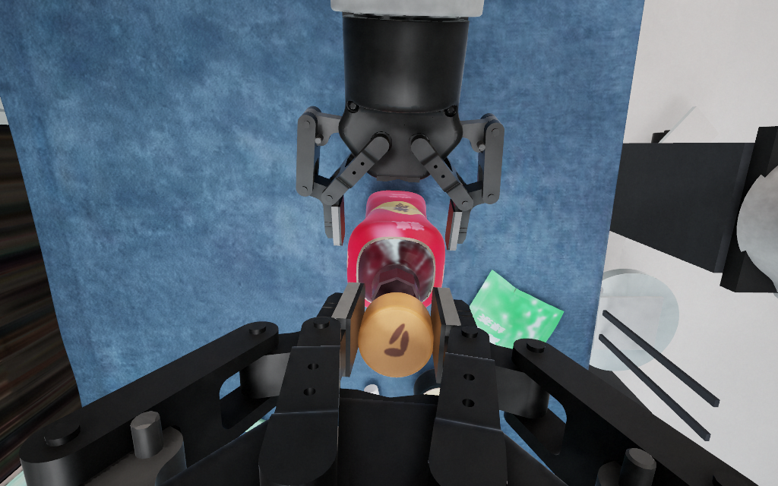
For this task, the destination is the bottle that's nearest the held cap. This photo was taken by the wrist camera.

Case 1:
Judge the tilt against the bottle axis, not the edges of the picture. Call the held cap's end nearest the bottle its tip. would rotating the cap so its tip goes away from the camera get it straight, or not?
no
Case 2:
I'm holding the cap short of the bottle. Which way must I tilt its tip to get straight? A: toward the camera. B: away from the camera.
A
